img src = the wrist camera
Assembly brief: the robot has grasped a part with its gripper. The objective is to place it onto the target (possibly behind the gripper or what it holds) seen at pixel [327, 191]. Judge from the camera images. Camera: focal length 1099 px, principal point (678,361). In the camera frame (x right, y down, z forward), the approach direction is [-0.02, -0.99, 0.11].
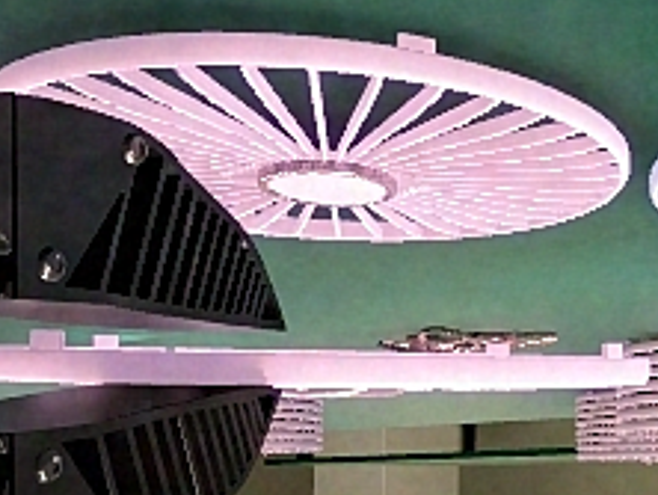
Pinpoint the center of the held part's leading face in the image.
(331,338)
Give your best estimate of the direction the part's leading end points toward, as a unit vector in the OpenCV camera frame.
[0.02, -1.00, -0.01]
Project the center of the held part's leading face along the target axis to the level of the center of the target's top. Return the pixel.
(334,179)
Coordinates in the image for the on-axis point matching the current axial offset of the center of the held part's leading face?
(324,345)
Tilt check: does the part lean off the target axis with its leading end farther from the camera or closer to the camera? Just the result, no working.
closer
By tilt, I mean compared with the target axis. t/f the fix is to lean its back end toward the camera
true
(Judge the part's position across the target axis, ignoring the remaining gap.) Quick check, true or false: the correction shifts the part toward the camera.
False
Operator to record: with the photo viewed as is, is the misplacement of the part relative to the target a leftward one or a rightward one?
Rightward
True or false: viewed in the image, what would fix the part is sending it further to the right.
False
